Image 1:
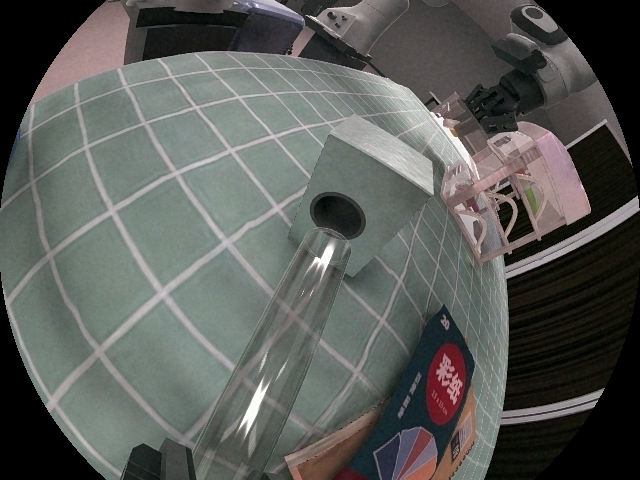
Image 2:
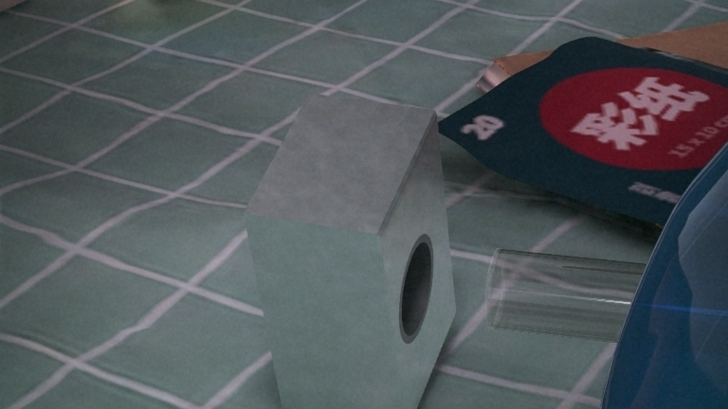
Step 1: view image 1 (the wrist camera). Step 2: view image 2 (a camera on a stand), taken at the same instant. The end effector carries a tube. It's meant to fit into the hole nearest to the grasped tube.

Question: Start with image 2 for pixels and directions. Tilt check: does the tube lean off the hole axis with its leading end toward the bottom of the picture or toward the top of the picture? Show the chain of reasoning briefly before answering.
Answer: Leading end at (493, 288)
20 mm back along its center line: (576, 297)
If it were straight, that would be at (575, 302)
The difference has a component of 4.8 px toward the top of the picture
At about 4.27 px/mm, that's 4.8 / 4.27 = 1.1 mm
Its back end leans asin(1.1 / 20) = 3° that way, so its leading end points toward the bottom of the picture
So: Down
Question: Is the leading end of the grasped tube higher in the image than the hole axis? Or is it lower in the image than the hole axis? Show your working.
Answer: Leading end at (493, 288), hole at (416, 288)
Gap along the axis ≈ 18.5 mm
Pushed straight in, it lands at (419, 276)
Its miss has a component of 12.9 px toward the top of the picture
Scale that way ≈ 4.16 px/mm
Offset = 12.9 / 4.16 = 3.1 mm
So: Higher
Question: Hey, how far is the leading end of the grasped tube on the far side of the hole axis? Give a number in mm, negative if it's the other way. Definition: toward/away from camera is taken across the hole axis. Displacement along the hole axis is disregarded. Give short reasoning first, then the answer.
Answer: Image 2: leading end at (493, 288), hole at (416, 288)
Image 1: leading end at (327, 246), hole at (336, 217)
Let g be the gap along the axis, d the offset away from image 2's camera, and s the offset downward in image 2
s ≈ -3.1 mm
In image 2 it looks 17.9 mm out along the axis: 0.96 g + 0.27 d = 17.9
In image 1 it looks 2.5 mm across the axis (right is positive): 0.67 d - 0.75 s = 2.5
Solving: g = 18.6 mm, d = 0.3 mm
So: 0.3
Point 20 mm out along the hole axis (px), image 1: (319, 248)
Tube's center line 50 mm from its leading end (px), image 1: (270, 372)
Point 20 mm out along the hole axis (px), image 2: (496, 302)
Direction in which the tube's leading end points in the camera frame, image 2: [-0.96, -0.09, 0.27]
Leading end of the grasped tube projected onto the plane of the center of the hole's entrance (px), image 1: (343, 217)
